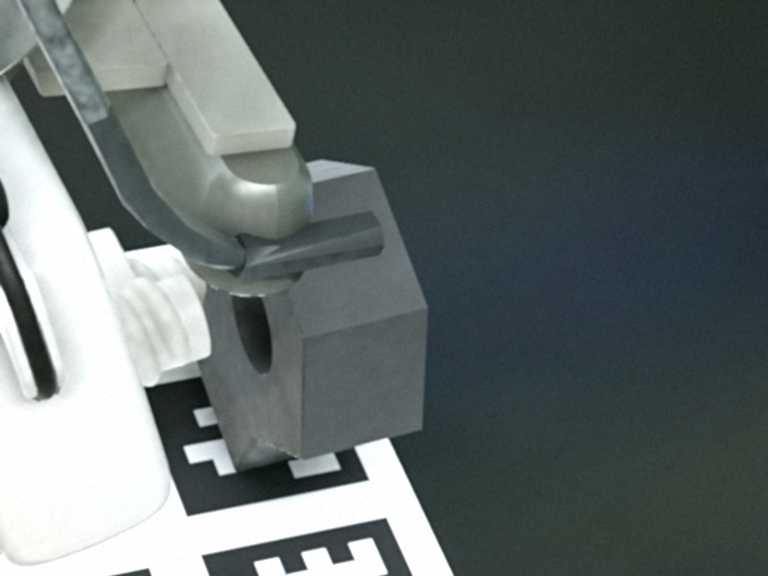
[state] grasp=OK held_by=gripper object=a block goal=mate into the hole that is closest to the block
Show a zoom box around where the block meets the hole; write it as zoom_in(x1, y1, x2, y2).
zoom_in(80, 170, 310, 400)
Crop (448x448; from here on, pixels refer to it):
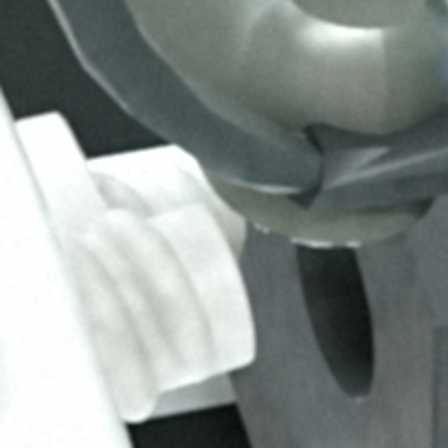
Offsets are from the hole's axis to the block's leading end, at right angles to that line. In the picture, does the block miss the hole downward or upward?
It misses upward in the picture.
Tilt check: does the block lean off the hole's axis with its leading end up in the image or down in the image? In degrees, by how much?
up, 4 deg
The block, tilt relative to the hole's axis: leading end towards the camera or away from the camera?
towards
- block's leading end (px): (225, 282)
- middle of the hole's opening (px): (334, 295)
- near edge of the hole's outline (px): (365, 287)
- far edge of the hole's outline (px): (304, 301)
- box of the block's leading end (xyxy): [195, 202, 256, 362]
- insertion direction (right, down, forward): [0.92, -0.22, 0.33]
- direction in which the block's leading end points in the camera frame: [0.92, -0.30, 0.26]
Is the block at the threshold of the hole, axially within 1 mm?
no
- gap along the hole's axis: 12.9 mm
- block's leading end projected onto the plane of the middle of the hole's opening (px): (326, 258)
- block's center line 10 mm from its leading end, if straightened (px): (146, 301)
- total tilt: 6 deg
